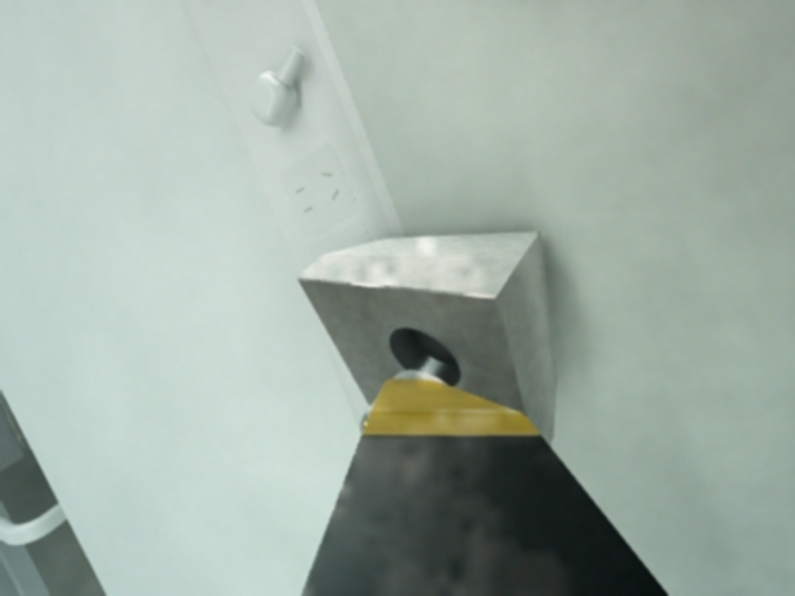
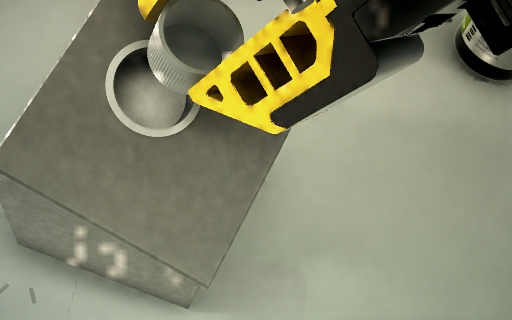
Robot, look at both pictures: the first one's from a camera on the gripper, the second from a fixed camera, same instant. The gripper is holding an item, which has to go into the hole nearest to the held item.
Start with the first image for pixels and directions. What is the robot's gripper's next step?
Swing the item's rear end 8 degrees farther from the camera, pivoting on its leading end. Move the item 9.4 mm left and 4.4 mm farther from the camera. Then push it straight in.
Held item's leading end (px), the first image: [428, 400]
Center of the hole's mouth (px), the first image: [423, 359]
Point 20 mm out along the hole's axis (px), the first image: [392, 401]
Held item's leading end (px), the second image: [186, 58]
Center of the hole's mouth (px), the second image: [155, 87]
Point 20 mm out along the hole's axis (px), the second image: [171, 74]
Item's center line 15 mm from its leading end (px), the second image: [198, 39]
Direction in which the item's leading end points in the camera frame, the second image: [-0.35, 0.24, 0.91]
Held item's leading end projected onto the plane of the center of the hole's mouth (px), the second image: [174, 68]
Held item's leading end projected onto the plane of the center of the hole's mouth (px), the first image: [449, 369]
